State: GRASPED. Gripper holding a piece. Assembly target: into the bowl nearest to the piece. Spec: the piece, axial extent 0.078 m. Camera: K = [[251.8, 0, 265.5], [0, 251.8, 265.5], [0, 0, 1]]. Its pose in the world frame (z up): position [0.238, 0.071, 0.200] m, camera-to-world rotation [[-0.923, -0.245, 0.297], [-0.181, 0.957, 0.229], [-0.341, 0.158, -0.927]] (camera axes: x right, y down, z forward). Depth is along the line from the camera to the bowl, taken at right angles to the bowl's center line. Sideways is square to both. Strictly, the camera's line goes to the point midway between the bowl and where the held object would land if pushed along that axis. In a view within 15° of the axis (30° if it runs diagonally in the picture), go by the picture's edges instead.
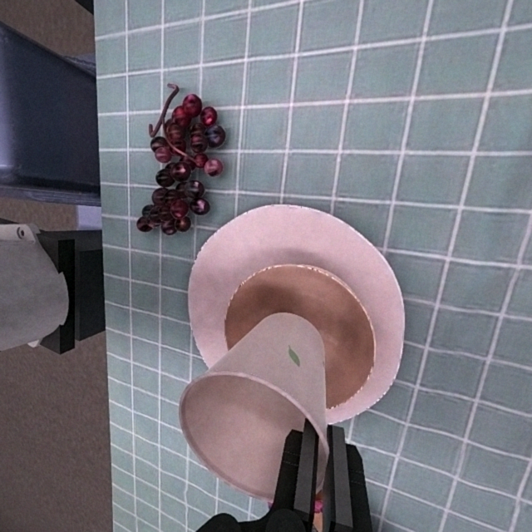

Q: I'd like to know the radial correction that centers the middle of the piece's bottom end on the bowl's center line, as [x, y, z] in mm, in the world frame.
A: [-1.0, 0.6, 0.0]

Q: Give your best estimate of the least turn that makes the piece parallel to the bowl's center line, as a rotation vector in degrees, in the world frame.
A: [7, 2, 0]

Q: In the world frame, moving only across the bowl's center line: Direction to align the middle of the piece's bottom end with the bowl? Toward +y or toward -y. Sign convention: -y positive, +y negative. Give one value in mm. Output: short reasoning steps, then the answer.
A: Move to the right ≈ 1.1 mm, along [-0.97, 0.26, 0.00]
Move further from the camera ≈ 0.3 mm, along [0.26, 0.97, 0.00]
y: 1.1 × 0.26 + 0.3 × 0.97 = 0.6 mm
=> -0.6

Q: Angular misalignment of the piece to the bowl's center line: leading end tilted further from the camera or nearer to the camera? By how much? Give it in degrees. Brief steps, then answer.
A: Leading end at (288, 343)
50 mm back along its center line: (266, 395)
If it were straight, that would be at (265, 384)
The difference has a component of 8.4 px further from the camera
At about 1.51 px/mm, that's 8.4 / 1.51 = 5.6 mm
Its tail end leans asin(5.6 / 50) = 6° that way, so its leading end points nearer to the camera
=> nearer, 6 degrees

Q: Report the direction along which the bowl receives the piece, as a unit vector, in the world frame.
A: [0.00, 0.00, -1.00]

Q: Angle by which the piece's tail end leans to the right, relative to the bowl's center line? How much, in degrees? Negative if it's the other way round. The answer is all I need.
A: 4

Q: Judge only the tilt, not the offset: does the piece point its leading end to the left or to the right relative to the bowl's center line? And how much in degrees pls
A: left, 4 degrees

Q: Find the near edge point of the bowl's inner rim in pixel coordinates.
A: (329, 276)

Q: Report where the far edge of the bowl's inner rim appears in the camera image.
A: (261, 394)

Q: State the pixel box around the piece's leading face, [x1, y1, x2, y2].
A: [256, 311, 324, 373]

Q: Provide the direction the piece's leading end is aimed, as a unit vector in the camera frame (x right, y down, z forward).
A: [0.32, -0.29, 0.90]

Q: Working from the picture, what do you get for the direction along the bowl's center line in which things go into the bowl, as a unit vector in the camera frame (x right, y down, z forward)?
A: [0.34, -0.16, 0.93]
